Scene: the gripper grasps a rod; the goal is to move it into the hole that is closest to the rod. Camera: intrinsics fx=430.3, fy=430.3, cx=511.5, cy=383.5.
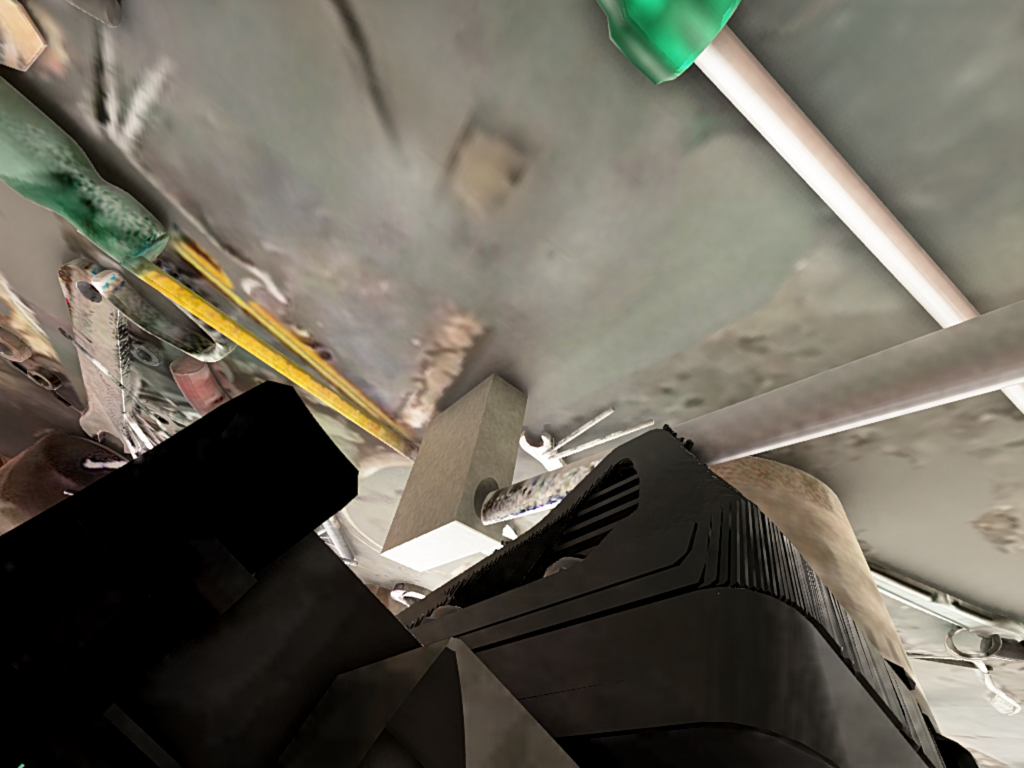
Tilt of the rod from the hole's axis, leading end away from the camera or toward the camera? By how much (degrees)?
6° away
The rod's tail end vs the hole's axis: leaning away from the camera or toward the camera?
toward
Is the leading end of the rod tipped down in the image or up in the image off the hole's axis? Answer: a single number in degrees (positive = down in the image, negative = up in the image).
-3
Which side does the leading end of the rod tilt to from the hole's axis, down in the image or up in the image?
up
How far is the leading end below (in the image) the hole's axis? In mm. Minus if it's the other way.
3.7
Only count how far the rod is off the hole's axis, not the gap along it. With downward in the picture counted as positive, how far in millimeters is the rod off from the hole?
+3.7 mm
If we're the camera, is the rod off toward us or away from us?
toward us
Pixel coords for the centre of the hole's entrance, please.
(487, 498)
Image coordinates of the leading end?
(488, 508)
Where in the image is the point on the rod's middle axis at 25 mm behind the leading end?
(529, 495)
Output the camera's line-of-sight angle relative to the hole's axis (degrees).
41
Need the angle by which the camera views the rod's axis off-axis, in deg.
34
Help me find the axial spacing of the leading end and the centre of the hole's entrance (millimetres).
1.4
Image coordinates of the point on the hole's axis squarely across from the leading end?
(489, 497)
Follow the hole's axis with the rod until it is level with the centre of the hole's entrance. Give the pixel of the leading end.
(486, 509)
